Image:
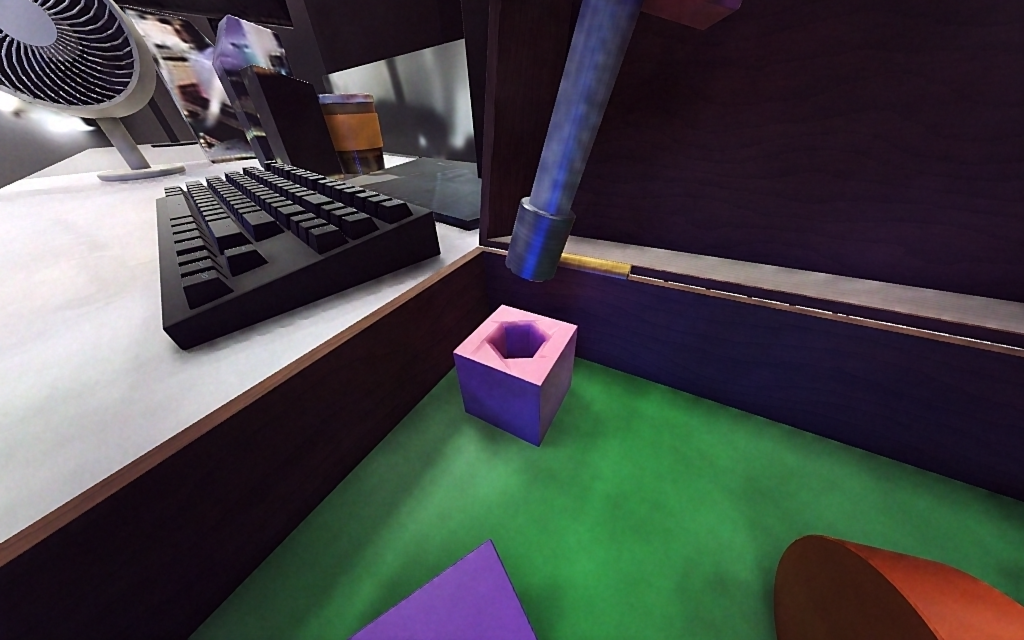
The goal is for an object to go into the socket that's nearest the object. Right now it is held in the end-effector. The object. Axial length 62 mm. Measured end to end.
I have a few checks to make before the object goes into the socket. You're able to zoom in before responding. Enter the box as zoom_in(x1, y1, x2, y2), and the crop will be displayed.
zoom_in(360, 10, 760, 410)
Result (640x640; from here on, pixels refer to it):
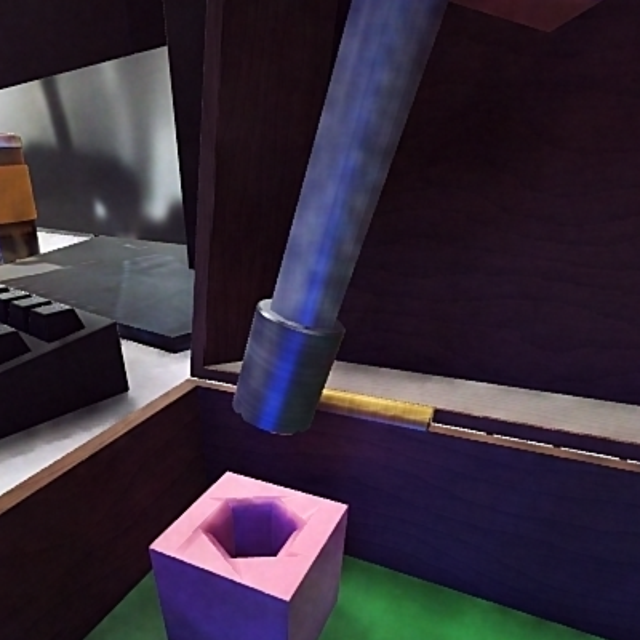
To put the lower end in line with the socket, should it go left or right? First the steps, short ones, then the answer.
Lower end at (271, 413), socket at (252, 525)
Gap along the axis ≈ 22.7 mm
Pushed straight in, it lands at (271, 536)
Its miss has a component of 19.1 px right
Scale that way ≈ 5.82 px/mm
Offset = 19.1 / 5.82 = 3.3 mm
Answer: Left
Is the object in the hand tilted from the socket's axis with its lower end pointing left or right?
Left
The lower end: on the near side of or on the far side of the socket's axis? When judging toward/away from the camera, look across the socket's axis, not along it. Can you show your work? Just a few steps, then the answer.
Lower end at (271, 413), socket at (252, 525)
Gap along the axis ≈ 22.7 mm
Pushed straight in, it lands at (271, 536)
Its miss has a component of 11.4 px to the near side
Scale that way ≈ 3.76 px/mm
Offset = 11.4 / 3.76 = 3.0 mm
Answer: Near side
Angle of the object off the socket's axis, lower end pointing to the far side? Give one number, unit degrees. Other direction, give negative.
+1
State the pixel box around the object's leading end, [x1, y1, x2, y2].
[232, 394, 310, 436]
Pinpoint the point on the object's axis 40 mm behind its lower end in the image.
(389, 31)
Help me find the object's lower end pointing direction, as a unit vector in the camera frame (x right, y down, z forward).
[-0.23, 0.77, 0.59]
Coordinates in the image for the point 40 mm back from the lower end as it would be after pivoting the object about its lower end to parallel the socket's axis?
(270, 17)
